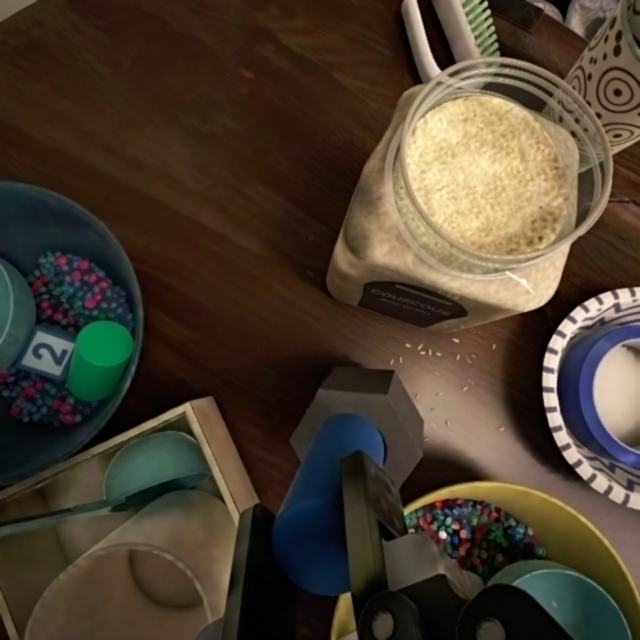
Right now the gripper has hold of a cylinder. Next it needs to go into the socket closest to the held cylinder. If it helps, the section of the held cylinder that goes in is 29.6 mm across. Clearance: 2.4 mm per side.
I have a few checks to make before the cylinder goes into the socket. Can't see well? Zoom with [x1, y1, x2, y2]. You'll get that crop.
[140, 300, 460, 620]
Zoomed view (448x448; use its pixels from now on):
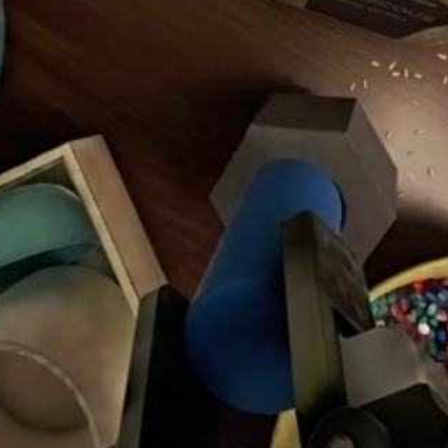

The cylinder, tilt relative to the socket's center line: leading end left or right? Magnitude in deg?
Left, 4°

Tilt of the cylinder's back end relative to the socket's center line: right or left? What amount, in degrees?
Right, 4°

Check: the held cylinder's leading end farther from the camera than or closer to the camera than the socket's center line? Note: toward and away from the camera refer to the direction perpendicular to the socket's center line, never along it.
Closer

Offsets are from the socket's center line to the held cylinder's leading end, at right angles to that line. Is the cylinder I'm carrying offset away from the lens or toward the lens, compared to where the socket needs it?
It's offset toward the lens.
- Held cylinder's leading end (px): (291, 203)
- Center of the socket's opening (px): (297, 207)
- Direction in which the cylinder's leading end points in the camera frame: [0.20, -0.18, 0.96]
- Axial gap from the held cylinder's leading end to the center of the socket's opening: 29.8 mm
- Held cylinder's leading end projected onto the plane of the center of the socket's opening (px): (308, 164)
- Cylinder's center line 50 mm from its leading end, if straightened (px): (246, 312)
